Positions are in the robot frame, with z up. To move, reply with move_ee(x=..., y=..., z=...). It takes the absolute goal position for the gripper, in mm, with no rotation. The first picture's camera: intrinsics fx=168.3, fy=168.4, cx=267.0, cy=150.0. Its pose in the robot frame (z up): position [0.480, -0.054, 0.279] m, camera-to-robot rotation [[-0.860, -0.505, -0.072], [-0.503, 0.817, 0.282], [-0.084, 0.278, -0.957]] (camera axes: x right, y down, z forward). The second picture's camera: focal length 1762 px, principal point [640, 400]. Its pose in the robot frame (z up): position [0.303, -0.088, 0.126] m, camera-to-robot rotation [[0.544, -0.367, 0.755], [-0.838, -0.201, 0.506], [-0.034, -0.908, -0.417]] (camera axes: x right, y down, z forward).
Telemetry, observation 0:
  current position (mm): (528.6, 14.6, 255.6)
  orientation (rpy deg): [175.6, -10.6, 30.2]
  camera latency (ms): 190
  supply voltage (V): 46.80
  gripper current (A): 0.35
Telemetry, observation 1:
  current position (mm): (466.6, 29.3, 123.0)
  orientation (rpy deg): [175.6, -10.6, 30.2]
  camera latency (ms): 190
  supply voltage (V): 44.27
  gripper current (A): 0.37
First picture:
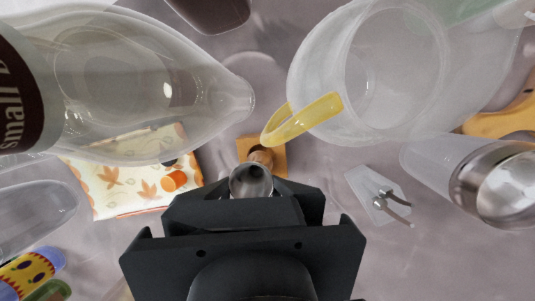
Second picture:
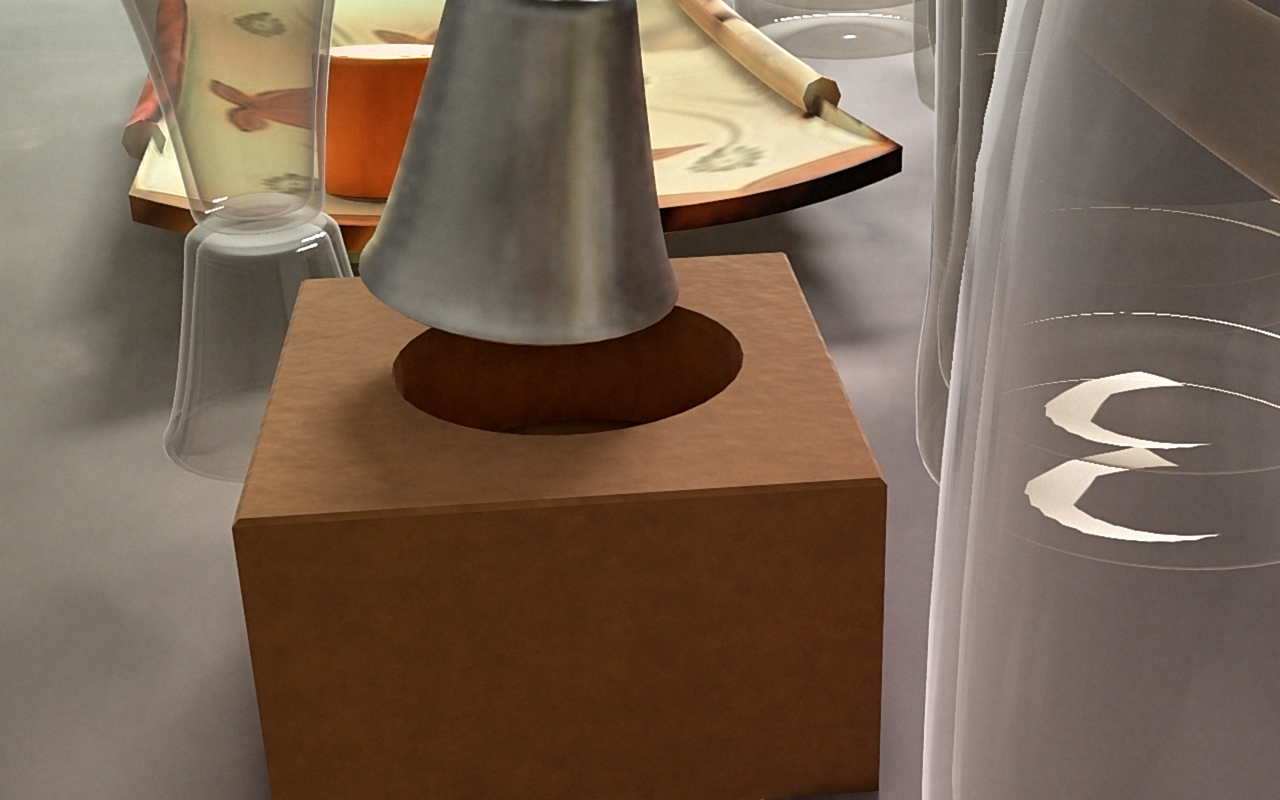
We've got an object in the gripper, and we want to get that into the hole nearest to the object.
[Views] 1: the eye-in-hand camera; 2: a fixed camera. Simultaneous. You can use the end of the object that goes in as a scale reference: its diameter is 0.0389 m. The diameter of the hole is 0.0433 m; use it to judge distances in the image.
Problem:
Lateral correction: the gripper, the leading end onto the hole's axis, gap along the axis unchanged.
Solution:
move_ee(x=468.2, y=23.9, z=123.0)
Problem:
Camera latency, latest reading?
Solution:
190 ms
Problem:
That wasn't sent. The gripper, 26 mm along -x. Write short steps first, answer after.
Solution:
Now at (466.6, 29.3, 123.0)
Move by (-26.0, 0.0, 0.0)
x: 466.6 - 26.0 = 440.6
y: 29.3 + 0.0 = 29.3
z: 123.0 + 0.0 = 123.0
Final answer: move_ee(x=440.6, y=29.3, z=123.0)
